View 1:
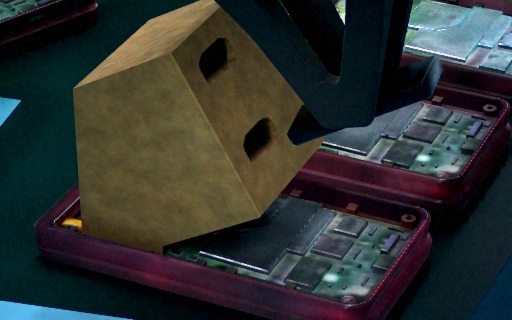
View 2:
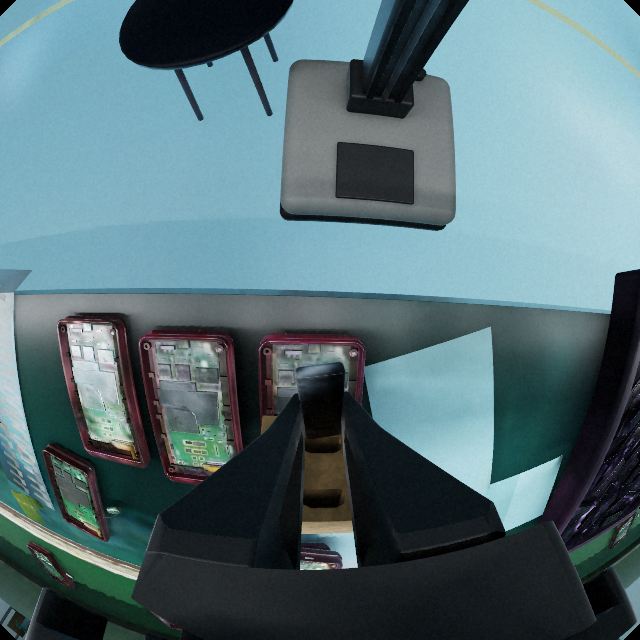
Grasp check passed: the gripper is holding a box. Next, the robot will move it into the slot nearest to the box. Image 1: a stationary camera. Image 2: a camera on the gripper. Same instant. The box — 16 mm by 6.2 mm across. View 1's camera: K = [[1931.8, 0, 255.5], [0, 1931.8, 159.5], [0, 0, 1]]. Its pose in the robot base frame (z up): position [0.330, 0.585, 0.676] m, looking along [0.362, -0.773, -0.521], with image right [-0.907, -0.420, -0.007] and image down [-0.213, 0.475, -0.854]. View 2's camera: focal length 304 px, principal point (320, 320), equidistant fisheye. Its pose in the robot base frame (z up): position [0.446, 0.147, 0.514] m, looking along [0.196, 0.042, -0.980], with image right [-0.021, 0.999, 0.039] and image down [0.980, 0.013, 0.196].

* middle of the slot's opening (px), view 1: (260, 139)
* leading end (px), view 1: (296, 126)
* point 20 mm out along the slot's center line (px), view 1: (316, 121)
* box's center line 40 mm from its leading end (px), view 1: (416, 81)
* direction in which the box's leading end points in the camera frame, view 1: [-0.80, 0.29, 0.52]
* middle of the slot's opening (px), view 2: (321, 445)
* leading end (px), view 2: (323, 433)
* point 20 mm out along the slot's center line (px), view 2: (323, 425)
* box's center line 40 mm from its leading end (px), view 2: (320, 380)
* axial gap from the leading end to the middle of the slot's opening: 1.32 cm
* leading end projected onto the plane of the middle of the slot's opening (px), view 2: (322, 445)
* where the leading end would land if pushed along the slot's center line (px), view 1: (259, 138)

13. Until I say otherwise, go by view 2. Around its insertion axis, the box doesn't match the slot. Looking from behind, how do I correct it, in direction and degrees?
Clockwise by 7°

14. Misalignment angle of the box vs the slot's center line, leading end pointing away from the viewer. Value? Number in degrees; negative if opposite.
1

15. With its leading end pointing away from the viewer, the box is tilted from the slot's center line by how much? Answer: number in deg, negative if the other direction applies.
1

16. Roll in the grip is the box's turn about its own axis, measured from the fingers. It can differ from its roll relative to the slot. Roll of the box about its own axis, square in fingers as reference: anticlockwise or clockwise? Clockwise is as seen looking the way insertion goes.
anticlockwise

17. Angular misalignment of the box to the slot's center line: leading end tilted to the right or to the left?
right

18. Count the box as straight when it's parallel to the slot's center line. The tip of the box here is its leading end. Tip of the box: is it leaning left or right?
Right.
